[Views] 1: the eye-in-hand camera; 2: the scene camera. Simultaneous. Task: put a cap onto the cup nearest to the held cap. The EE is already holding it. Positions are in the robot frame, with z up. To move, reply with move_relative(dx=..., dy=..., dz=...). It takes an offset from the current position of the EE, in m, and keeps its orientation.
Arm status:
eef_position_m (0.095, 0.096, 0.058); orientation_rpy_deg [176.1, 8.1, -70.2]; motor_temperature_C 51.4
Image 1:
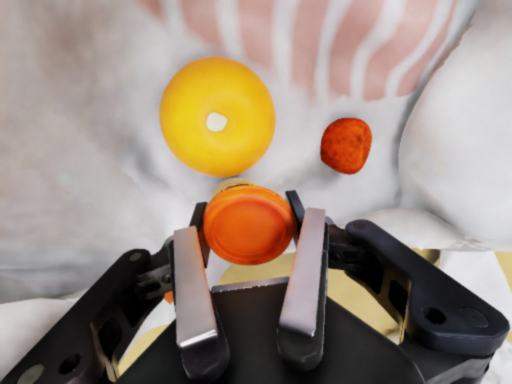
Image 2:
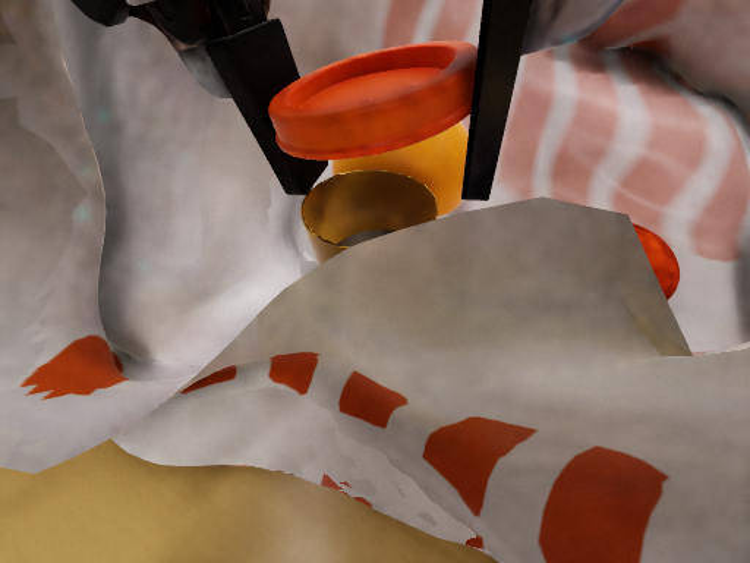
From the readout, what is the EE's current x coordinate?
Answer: 0.095

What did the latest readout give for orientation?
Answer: [176.1, 8.1, -70.2]

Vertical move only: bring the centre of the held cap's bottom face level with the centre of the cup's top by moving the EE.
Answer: move_relative(dx=0.000, dy=0.000, dz=-0.024)
